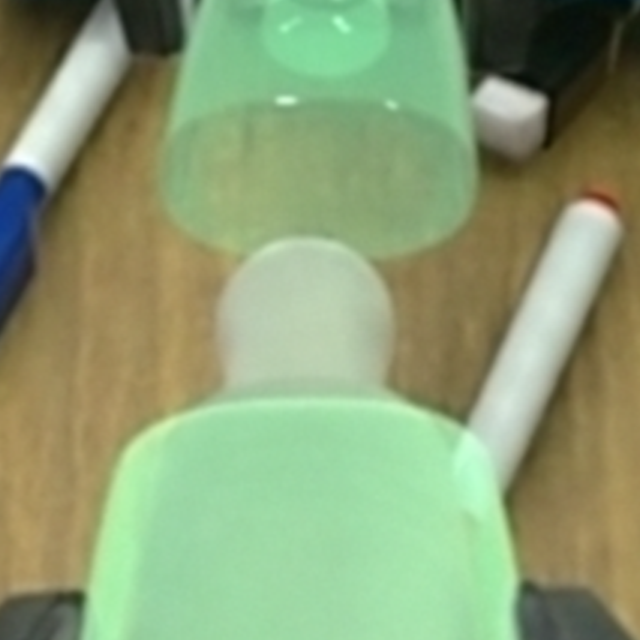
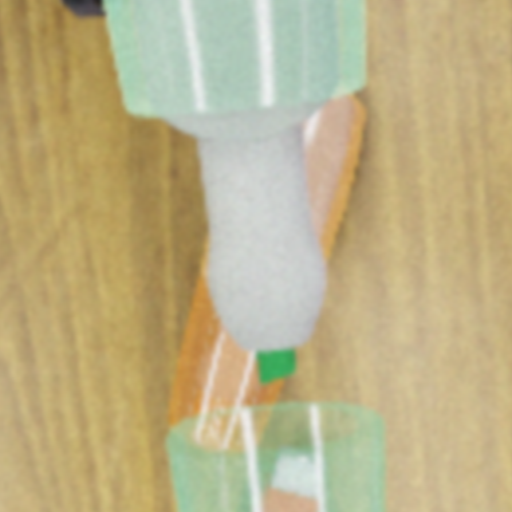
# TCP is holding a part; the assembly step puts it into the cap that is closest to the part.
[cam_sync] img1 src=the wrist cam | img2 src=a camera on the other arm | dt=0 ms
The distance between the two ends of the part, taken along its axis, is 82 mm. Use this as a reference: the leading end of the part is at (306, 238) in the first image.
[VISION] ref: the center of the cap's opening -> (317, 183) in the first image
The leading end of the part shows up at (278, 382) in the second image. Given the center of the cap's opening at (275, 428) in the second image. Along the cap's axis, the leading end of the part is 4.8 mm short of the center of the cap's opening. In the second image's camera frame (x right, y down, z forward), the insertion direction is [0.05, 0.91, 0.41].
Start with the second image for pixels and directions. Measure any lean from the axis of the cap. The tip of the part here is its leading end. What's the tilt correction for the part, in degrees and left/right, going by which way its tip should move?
2° left
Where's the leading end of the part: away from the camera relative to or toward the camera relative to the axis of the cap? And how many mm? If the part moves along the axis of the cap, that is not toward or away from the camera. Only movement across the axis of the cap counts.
away, 2.0 mm
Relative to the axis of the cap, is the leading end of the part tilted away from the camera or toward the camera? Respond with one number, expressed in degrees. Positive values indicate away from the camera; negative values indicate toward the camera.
3
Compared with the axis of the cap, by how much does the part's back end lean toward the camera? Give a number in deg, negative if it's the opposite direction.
3
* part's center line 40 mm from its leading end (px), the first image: (303, 548)
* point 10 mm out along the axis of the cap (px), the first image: (313, 253)
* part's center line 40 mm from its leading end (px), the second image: (239, 33)
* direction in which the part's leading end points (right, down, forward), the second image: [0.07, 0.88, 0.47]
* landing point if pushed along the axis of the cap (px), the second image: (281, 421)
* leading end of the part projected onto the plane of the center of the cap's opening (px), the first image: (308, 205)
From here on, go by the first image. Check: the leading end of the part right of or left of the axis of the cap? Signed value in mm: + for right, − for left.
-0.6
